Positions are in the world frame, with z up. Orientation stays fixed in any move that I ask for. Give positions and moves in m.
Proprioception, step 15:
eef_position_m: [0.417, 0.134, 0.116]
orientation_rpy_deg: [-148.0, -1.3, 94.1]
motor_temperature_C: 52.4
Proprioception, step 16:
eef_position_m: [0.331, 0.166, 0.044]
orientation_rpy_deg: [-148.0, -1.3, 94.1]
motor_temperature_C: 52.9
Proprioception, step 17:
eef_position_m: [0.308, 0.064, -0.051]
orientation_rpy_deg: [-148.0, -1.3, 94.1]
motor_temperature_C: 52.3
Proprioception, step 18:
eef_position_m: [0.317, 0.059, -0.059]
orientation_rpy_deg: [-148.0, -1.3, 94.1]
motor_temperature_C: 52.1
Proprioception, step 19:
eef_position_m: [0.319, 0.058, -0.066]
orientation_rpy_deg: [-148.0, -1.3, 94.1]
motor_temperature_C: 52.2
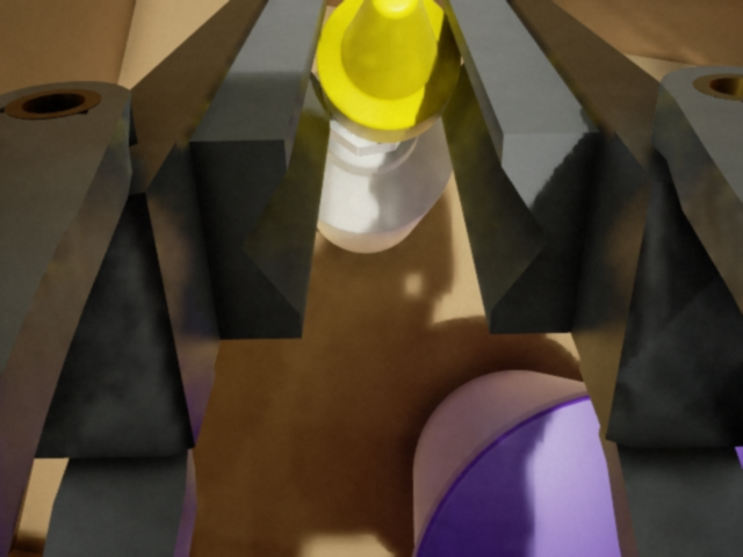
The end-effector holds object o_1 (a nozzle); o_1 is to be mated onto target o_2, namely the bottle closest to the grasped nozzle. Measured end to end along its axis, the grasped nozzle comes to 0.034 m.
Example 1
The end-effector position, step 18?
[0.317, 0.059, -0.059]
